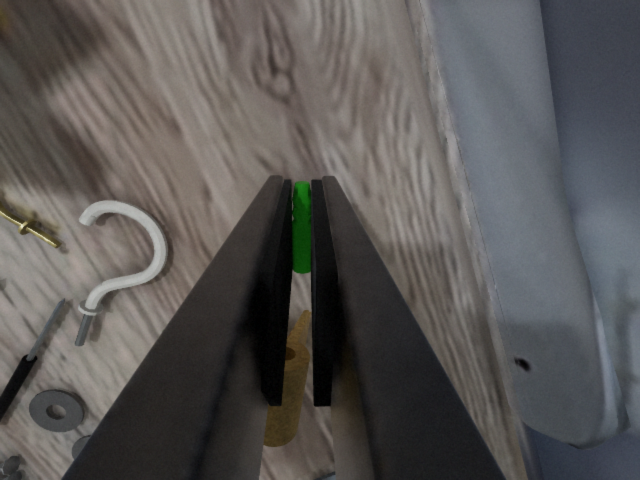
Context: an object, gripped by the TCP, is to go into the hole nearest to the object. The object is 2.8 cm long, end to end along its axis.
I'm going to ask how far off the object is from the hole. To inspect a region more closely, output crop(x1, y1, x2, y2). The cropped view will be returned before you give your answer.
crop(160, 200, 440, 480)
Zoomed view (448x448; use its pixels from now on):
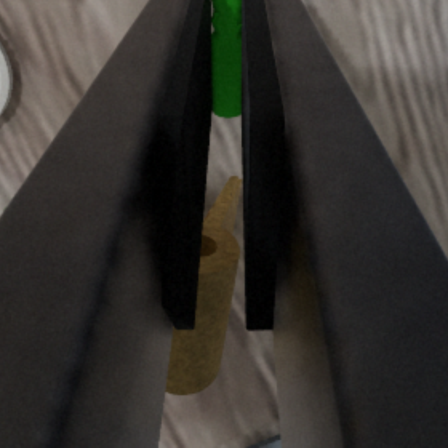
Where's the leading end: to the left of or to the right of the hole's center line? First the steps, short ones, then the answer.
Leading end at [228, 109], hole at [199, 245]
Gap along the axis ≈ 32.0 mm
Pushed straight in, it lands at [207, 246]
Its miss has a component of 7.5 px to the right
Scale that way ≈ 4.59 px/mm
Offset = 7.5 / 4.59 = 1.6 mm
Answer: right
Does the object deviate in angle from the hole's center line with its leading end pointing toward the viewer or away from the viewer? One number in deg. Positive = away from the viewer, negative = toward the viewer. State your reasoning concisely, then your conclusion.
If it were straight, the object would be seen about 70° from end-on
It's seen about 60° from end-on
Its rear end leans 70 - 60 = 10° toward the viewer, so its leading end points away from the viewer
Answer: 10
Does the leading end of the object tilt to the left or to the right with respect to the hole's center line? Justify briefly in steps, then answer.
Leading end at [228, 109]
20 mm back along its center line: [227, 15]
If it were straight, that would be at [243, 12]
The difference has a component of 15.2 px to the left
At about 5.33 px/mm, that's 15.2 / 5.33 = 2.9 mm
Its rear end leans asin(2.9 / 20) = 8° that way, so its leading end points to the right
Answer: right
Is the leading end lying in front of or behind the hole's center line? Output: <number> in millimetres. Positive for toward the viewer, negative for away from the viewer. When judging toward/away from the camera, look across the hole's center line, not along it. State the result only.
-0.1
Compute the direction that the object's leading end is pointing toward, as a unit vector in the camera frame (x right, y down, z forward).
[-0.02, 0.91, 0.41]
